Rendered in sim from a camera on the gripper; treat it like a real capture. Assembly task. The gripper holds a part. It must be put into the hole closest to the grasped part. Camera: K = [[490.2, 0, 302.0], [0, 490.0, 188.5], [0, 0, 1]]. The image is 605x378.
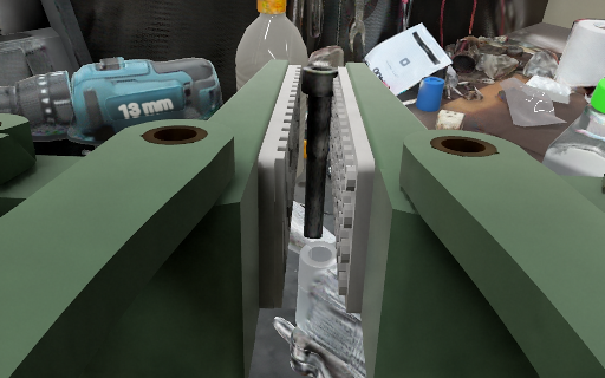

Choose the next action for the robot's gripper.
Swing the part's upper end 4° closer to the camera, pivoting on its leading end. Shift the part 2 mm right and 3 mm closer to the camera. Then push it straight in.
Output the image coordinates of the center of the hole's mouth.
(320, 253)
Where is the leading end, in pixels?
(312, 237)
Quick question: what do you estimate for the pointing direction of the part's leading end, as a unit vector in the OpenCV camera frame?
[-0.03, 0.86, 0.51]
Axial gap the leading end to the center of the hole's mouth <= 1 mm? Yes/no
no
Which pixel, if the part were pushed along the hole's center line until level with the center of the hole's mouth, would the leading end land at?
(312, 246)
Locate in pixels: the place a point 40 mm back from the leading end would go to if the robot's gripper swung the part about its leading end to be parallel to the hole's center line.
(321, 109)
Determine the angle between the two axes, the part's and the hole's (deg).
4°
